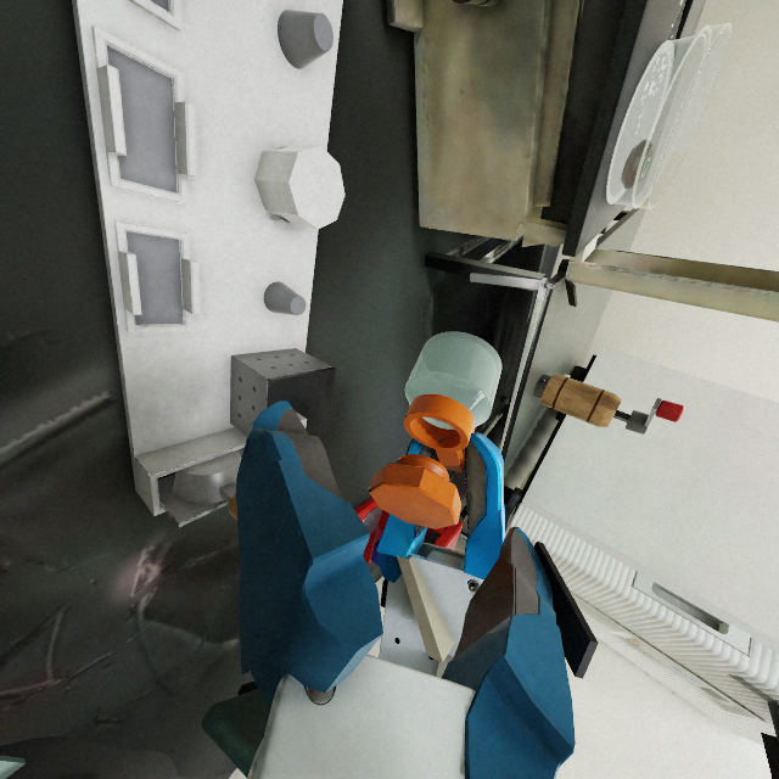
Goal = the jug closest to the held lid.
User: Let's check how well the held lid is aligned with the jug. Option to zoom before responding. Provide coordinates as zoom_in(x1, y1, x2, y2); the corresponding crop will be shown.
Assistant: zoom_in(350, 380, 510, 540)
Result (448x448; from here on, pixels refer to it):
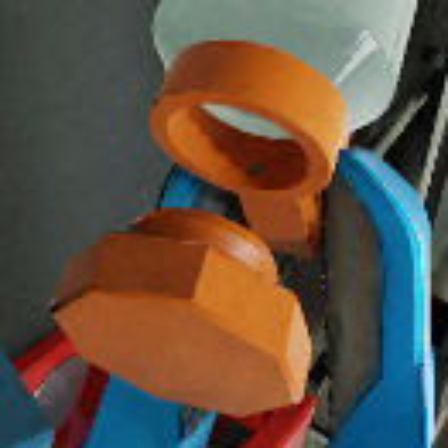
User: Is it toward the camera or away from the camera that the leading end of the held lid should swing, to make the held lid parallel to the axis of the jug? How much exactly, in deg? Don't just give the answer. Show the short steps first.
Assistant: If it were straight, the held lid would be seen about 67° from end-on
It's seen about 62° from end-on
Its tail end leans 67 - 62 = 5° toward the camera, so its leading end points away from the camera
Final answer: Toward, 5 degrees
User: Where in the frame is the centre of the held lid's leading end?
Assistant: x=203, y=247
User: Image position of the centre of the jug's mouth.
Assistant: x=236, y=149
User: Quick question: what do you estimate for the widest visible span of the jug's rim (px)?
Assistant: 150 px
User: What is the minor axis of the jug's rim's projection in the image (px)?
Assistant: 72 px
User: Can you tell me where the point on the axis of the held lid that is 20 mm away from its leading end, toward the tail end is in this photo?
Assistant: x=175, y=342
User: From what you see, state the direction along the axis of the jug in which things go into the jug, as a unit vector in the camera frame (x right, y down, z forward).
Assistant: [0.38, -0.75, 0.55]
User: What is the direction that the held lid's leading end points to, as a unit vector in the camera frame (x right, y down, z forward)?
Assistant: [0.32, -0.71, 0.62]
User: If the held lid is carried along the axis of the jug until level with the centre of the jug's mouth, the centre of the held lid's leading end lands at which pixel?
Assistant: x=240, y=145
